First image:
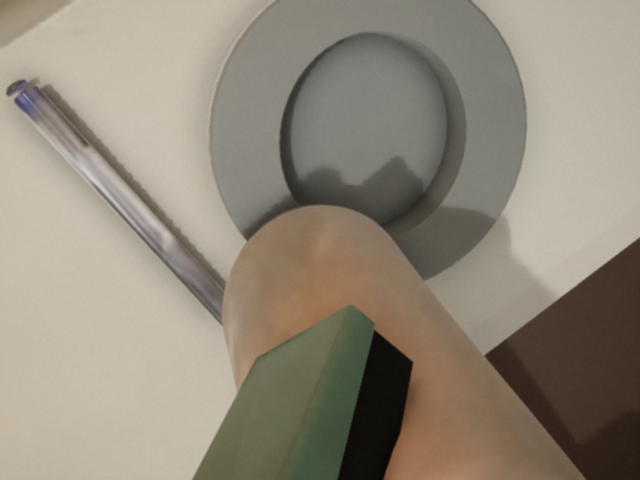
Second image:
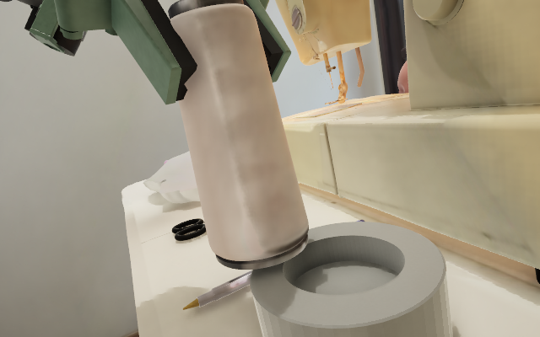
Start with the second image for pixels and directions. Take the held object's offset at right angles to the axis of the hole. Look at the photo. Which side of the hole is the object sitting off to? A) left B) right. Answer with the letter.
A
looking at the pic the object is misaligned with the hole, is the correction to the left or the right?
to the right
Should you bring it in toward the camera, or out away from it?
In toward the camera
